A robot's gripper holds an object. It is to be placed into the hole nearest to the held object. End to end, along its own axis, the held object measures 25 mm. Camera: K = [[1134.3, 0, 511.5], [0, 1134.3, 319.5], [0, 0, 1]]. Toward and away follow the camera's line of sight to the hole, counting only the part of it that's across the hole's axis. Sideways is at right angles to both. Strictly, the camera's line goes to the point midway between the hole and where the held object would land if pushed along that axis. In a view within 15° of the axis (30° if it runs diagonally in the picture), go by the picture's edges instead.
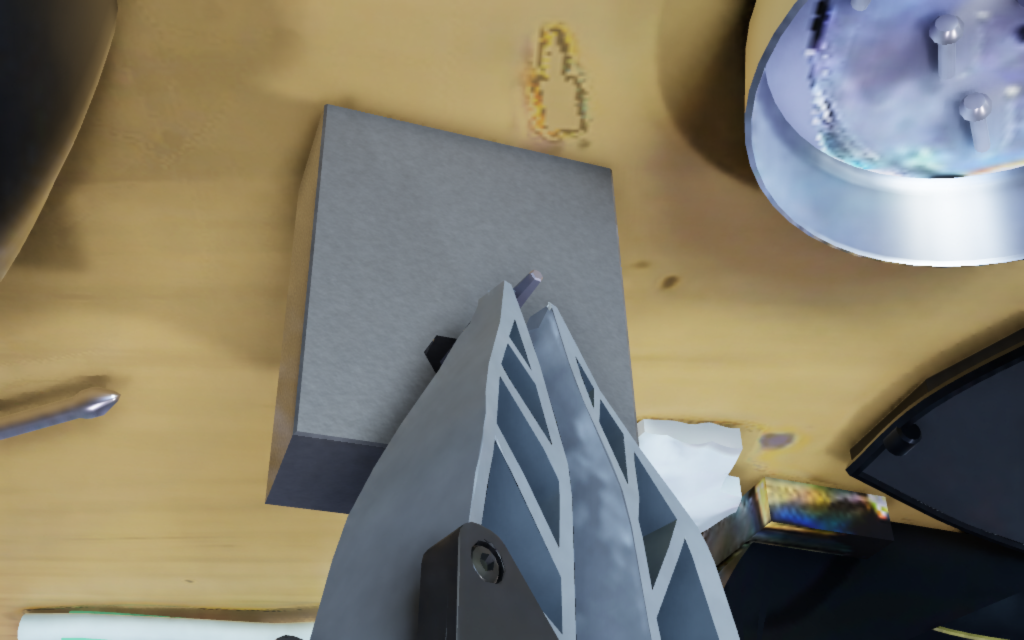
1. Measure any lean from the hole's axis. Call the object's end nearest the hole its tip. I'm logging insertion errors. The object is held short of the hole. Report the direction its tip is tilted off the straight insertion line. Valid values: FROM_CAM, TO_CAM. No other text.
TO_CAM

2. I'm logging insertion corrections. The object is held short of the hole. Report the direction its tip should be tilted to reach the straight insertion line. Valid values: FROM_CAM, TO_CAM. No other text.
FROM_CAM

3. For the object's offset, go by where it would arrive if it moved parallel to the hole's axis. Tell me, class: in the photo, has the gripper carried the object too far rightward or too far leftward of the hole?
It has carried it too far rightward.

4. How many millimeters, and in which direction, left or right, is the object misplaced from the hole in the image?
2.5 mm, right

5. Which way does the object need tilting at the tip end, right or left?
Right

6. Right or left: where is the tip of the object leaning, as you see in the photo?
left

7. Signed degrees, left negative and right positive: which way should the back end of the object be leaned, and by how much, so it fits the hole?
-5°

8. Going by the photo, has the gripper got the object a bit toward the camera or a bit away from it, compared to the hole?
A bit toward the camera, 3.1 mm.

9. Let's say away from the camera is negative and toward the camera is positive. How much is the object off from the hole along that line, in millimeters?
+3.1 mm
